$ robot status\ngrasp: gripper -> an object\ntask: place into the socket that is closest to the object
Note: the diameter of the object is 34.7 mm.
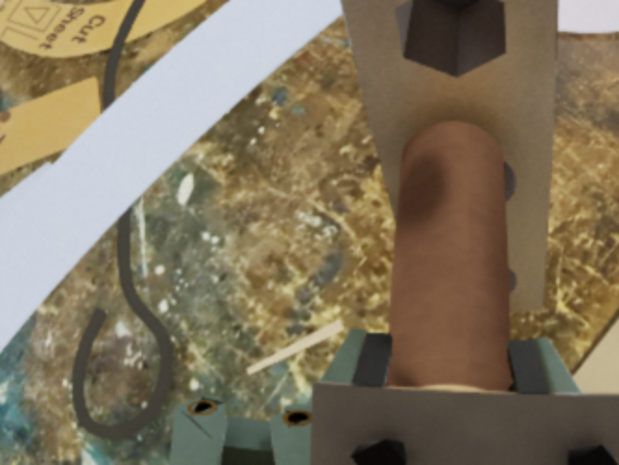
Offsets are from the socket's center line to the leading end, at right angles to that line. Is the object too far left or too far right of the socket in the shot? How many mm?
Left, 5.9 mm

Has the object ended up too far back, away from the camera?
No

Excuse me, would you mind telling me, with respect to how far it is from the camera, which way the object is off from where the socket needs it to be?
Too near the camera
